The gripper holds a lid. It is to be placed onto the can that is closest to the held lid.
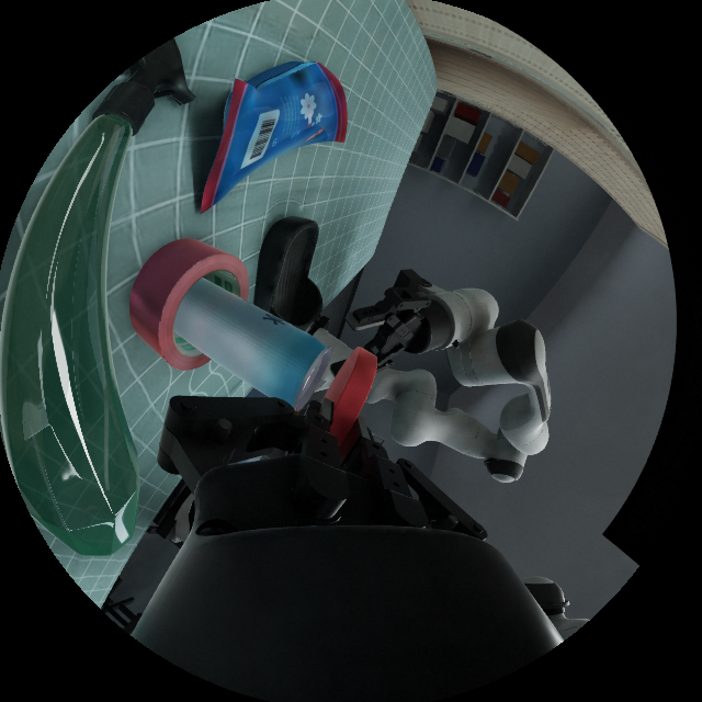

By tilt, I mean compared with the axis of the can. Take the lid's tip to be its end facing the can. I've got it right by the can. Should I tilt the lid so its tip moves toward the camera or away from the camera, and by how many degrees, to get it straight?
Tip away from the camera, 10°
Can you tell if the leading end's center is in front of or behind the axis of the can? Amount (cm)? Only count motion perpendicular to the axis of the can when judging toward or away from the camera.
Unclear from this view: probably between 1.40 cm behind and 3.40 cm behind. I'd look again from closer, or from another side.
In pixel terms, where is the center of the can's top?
[315, 380]
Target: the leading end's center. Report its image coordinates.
[328, 400]
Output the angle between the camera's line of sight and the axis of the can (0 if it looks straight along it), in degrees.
81°
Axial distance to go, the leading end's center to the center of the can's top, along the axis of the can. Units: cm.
1.25 cm
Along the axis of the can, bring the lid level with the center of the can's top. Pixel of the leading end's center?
[314, 392]
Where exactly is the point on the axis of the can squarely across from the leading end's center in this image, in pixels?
[331, 389]
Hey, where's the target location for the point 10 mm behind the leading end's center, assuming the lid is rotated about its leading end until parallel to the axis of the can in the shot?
[339, 406]
